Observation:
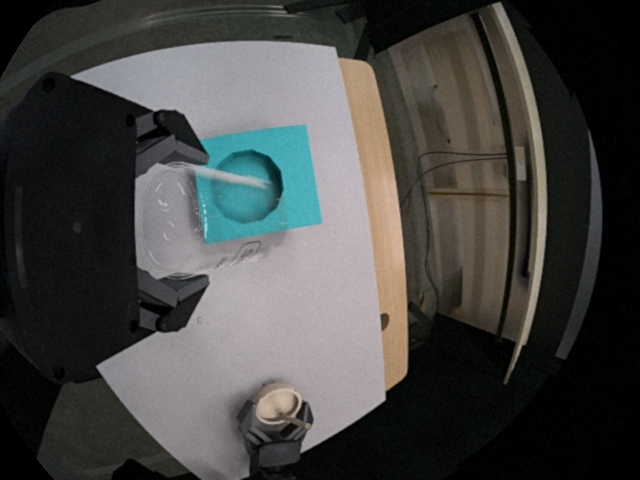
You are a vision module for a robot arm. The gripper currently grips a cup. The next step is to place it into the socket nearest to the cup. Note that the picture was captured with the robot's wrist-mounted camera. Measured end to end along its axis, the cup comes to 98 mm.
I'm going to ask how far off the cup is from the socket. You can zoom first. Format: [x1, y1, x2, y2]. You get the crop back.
[150, 80, 390, 320]
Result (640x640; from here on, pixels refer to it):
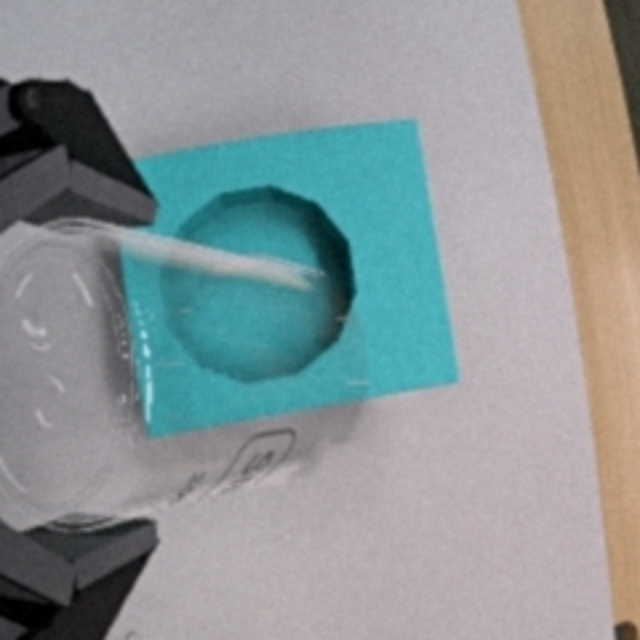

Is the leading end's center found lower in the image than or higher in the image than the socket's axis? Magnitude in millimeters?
Lower, 34.8 mm

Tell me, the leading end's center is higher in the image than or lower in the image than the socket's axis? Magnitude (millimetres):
Lower, 34.8 mm

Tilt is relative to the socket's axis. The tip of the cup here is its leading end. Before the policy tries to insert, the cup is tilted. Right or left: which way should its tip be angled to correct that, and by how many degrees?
Left, 30.8 degrees

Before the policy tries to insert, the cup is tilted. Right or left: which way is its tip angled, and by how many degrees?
Right, 30.8 degrees

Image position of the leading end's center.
[269, 371]

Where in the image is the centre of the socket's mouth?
[256, 281]

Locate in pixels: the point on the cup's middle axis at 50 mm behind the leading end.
[172, 372]

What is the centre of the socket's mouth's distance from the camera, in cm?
25.6 cm

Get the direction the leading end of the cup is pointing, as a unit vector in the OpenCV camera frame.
[0.30, -0.08, 0.95]

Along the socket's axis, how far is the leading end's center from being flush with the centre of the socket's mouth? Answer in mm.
Unclear when looking along the axis: roughly 11 to 38 mm. A side view would help.

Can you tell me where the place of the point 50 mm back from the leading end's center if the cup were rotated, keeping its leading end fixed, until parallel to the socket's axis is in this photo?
[261, 368]

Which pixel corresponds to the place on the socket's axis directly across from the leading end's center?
[252, 270]

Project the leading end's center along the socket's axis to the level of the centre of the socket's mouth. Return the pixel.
[273, 372]
